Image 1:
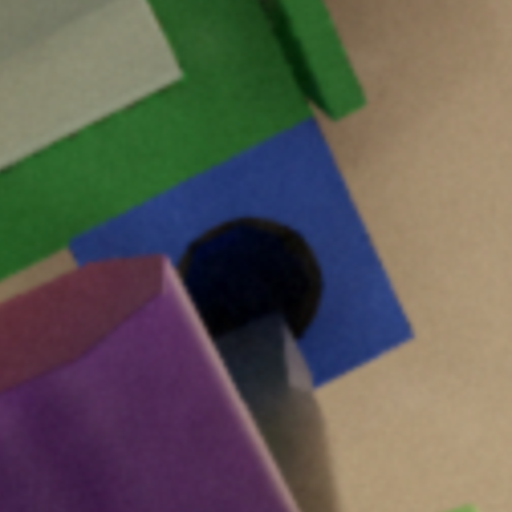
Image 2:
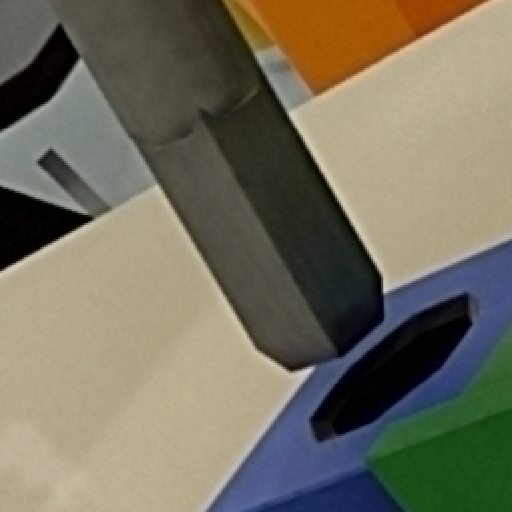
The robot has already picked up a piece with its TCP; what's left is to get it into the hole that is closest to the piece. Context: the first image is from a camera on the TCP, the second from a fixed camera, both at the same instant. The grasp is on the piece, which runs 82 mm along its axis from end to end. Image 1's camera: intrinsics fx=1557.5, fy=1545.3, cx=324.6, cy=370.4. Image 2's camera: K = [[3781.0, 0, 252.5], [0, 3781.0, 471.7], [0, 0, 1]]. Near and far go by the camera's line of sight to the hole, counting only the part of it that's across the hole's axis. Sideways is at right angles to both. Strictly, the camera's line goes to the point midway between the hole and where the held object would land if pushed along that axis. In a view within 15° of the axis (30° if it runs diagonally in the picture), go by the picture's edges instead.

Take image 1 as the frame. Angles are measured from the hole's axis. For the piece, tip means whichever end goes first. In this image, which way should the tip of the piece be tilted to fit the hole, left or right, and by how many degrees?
Left, 9 degrees
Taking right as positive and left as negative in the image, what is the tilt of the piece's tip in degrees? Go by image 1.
9°
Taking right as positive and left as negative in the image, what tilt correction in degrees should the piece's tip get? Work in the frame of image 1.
-9°
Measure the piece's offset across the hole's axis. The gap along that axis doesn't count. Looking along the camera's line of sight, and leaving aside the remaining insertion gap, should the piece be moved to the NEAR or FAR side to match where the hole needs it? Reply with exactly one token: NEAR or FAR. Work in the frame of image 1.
NEAR
